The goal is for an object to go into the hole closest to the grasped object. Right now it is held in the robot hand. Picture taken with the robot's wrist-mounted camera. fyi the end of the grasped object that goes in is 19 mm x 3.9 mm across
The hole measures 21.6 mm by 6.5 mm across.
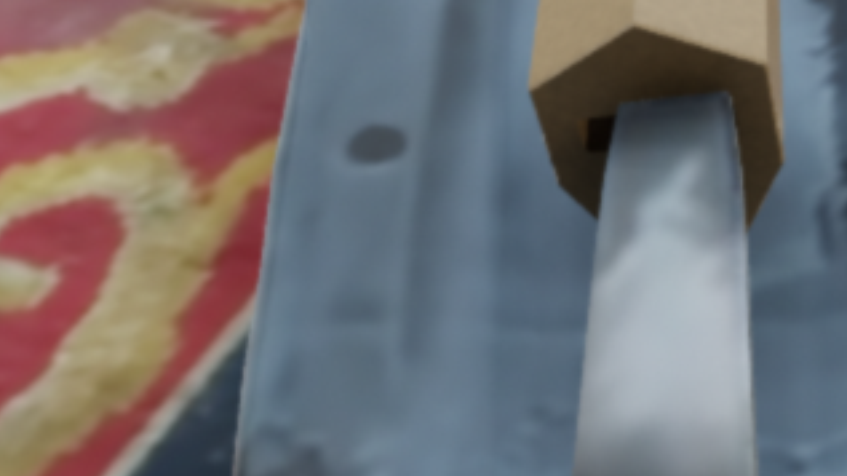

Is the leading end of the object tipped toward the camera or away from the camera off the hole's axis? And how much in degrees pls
Toward, 5 degrees
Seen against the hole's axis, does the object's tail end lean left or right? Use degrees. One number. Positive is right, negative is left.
0
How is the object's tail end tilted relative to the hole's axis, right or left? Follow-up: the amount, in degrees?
0 degrees
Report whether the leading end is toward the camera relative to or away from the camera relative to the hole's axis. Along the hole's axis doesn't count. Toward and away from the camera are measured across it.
Toward
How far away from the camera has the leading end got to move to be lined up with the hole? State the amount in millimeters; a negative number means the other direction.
6
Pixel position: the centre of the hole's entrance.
(658, 128)
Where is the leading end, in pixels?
(675, 101)
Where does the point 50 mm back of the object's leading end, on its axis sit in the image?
(665, 430)
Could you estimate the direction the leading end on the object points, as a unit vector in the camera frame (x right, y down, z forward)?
[0.02, -0.78, 0.62]
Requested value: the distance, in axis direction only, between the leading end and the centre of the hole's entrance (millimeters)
1 mm
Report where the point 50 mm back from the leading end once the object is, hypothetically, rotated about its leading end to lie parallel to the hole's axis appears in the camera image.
(664, 406)
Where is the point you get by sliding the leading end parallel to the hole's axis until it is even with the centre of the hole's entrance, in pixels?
(675, 98)
